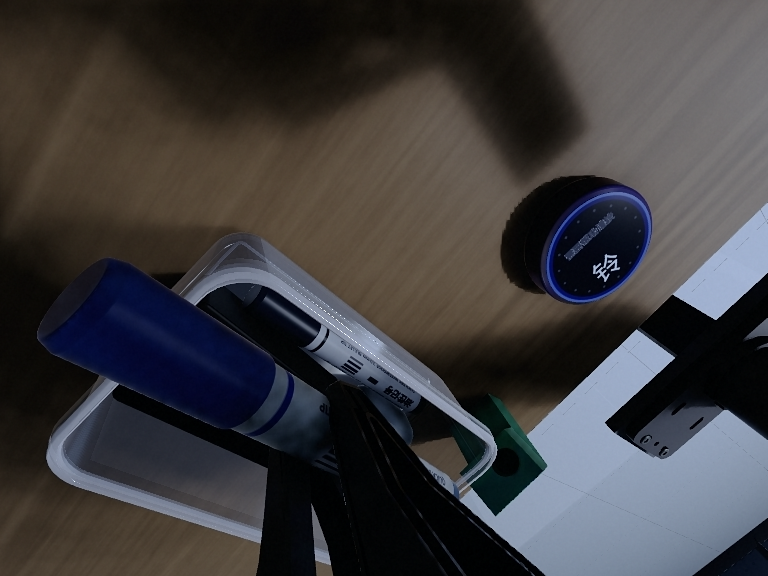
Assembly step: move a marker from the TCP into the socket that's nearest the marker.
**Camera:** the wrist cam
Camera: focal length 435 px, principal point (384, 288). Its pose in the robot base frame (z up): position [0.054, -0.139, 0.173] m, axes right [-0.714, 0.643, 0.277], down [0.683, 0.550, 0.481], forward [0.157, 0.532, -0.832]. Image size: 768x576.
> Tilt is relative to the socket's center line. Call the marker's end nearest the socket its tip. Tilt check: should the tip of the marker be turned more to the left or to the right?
left

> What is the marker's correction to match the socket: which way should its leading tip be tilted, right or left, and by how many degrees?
Left, 9 degrees

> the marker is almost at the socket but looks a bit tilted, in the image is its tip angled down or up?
its tip is angled down.

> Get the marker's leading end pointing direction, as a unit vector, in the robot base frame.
[0.10, 0.99, -0.13]

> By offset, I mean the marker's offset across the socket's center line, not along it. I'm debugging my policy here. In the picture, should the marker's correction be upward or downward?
Upward

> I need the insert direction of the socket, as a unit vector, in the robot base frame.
[0.00, 0.87, -0.50]

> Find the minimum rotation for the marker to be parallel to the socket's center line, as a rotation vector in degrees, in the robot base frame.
[-22, 3, 5]

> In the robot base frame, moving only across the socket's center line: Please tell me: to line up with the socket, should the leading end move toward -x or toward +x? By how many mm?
-x, 3 mm

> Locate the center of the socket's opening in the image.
(505, 462)

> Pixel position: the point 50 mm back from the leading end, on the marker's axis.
(372, 461)

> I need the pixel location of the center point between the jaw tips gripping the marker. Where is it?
(314, 412)

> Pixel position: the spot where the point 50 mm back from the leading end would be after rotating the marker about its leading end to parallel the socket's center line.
(389, 530)

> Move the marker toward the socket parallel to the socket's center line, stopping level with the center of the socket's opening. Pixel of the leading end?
(500, 464)

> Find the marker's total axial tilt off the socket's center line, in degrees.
23°
